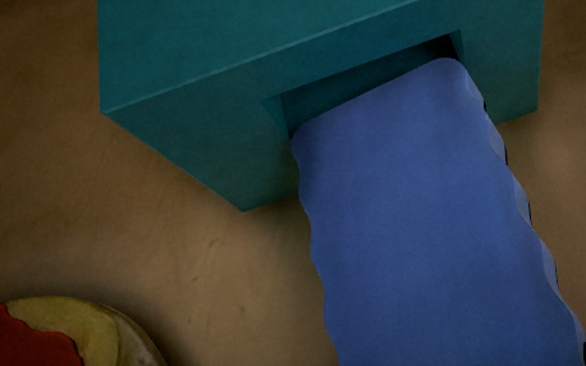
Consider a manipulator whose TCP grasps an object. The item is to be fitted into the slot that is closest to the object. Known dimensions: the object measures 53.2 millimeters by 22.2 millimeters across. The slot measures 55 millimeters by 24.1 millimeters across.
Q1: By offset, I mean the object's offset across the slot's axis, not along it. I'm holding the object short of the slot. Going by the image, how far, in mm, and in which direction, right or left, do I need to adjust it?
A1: 2.3 mm, left

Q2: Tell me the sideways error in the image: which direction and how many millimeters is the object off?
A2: Right, 2.3 mm

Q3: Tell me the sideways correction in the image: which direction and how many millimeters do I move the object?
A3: Left, 2.3 mm

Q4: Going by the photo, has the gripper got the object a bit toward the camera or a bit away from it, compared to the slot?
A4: A bit away from the camera, 8.3 mm.

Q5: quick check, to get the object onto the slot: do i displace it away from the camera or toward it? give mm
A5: toward the camera, 8.3 mm

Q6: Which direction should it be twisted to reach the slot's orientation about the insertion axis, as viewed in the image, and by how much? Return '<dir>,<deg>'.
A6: clockwise,11
